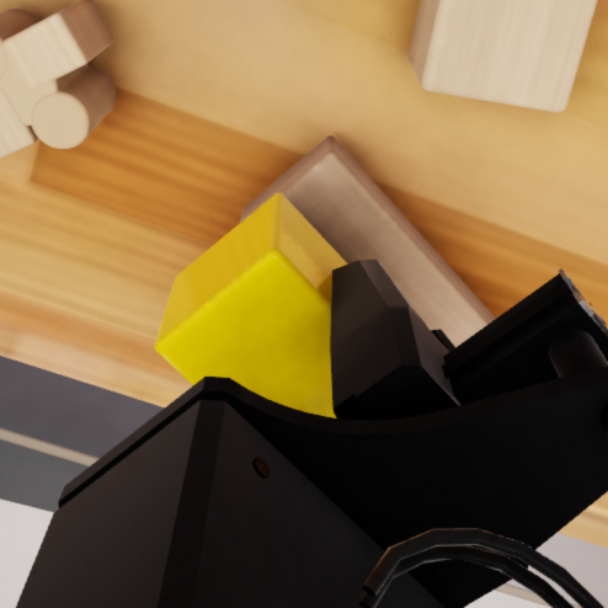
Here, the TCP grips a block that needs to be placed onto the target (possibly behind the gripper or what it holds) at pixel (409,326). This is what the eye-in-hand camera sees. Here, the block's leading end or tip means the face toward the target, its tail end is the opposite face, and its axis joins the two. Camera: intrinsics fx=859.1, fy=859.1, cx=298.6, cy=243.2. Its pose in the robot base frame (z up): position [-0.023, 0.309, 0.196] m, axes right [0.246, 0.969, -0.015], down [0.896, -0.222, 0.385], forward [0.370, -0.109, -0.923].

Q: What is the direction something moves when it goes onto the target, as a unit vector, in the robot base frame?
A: [0.00, 0.00, -1.00]

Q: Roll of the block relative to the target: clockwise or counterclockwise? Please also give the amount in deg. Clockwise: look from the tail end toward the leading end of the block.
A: 0°

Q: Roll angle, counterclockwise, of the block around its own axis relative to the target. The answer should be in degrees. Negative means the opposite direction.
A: 0

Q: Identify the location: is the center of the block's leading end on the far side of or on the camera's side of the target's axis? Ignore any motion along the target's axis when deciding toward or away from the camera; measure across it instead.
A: Camera's side

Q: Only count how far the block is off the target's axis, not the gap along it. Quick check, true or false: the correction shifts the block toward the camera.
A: False

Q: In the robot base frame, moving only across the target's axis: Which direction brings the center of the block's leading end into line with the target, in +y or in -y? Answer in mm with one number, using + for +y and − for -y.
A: 18

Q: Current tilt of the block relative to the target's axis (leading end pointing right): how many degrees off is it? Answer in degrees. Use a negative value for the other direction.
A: -1

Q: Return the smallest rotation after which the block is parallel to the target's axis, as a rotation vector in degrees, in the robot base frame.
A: [1, -1, 0]

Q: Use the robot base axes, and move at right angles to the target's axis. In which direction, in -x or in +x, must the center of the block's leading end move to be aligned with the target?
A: +x

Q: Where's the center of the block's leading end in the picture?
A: (322, 332)

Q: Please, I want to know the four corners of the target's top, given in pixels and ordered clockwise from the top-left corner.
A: (234, 231), (332, 149), (569, 413), (474, 476)

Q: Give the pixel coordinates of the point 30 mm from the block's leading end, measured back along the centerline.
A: (326, 412)

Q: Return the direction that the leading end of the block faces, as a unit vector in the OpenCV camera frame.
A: [0.00, -0.39, 0.92]

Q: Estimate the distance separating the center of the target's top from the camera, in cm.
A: 20.5 cm

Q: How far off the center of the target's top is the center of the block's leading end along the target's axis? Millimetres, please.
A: 16 mm

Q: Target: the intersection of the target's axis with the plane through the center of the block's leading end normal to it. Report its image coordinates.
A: (416, 360)

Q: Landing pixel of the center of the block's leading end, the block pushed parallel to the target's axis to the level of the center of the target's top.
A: (321, 300)
